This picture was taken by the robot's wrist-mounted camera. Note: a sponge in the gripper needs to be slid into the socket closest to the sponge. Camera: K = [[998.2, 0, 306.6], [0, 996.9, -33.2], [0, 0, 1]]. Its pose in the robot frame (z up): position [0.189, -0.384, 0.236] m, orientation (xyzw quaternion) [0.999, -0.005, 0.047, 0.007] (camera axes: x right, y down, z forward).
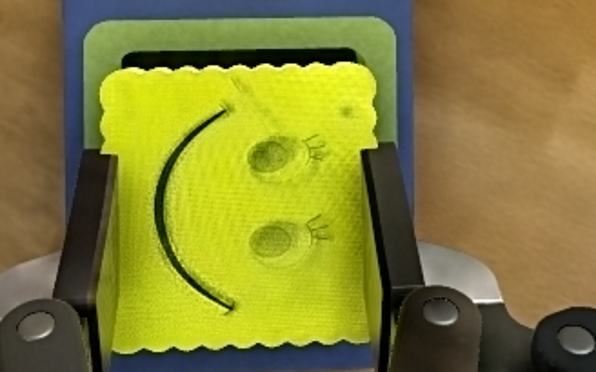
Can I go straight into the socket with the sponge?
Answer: Not yet. Swing the sponge's tail end 5° down in the image, pivoting on its leading end. Move the sponge 2 mm up in the image. Then slide it straight in.

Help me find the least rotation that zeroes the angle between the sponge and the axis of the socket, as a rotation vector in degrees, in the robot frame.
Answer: [5, 2, 0]

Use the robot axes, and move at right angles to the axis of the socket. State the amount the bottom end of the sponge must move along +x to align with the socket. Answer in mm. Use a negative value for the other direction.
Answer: 0

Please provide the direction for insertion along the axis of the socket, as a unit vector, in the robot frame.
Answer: [0.00, 0.00, -1.00]

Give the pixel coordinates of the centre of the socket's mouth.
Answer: [243, 174]

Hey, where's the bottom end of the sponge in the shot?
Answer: [241, 188]

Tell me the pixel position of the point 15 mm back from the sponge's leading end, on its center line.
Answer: [241, 201]

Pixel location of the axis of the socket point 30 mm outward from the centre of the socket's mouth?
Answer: [248, 212]

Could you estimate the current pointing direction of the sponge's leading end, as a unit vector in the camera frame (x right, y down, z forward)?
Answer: [-0.06, 0.07, 1.00]

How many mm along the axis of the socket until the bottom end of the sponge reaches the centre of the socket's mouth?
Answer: Can't tell exactly when looking along the axis: roughly 0 to 20 mm. A side view would settle it.

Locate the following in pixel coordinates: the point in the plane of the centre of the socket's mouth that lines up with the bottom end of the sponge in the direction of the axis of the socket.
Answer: [241, 185]

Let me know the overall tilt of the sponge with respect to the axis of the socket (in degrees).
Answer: 5
